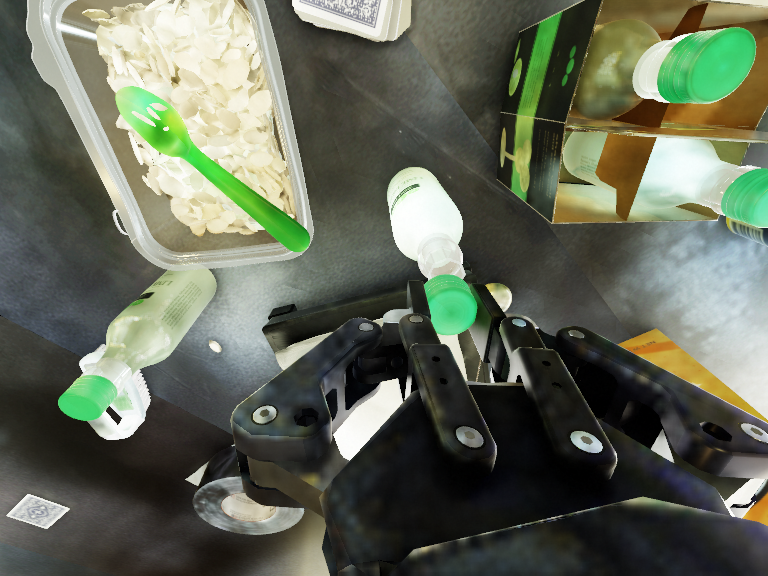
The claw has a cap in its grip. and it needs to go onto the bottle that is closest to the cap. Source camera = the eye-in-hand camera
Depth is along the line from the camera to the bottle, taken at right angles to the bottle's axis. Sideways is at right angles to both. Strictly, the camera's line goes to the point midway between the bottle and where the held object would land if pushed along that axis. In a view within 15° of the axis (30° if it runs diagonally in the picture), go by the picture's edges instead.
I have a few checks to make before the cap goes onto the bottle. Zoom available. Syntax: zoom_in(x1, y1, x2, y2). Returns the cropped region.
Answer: zoom_in(370, 220, 490, 340)
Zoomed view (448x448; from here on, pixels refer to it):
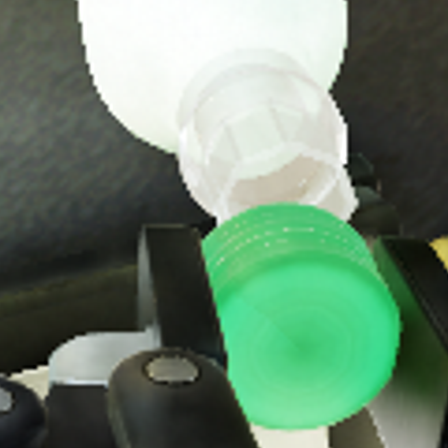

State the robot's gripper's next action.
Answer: Tilt the cap's tail end 7° farther from the camera, pivoting on its leading end. Shift the cap 4.9 mm right and 4.0 mm closer to the camera. Then guide it straight on.

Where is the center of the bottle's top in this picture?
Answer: (285, 206)

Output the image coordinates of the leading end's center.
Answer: (276, 285)

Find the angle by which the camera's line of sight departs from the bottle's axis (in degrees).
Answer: 31

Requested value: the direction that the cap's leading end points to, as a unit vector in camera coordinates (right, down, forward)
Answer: [0.00, -0.41, 0.91]

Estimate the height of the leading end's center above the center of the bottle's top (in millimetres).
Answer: 11.8

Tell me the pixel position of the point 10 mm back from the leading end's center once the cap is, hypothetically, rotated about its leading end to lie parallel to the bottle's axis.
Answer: (291, 326)

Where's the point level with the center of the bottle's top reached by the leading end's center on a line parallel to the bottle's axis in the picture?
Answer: (260, 241)
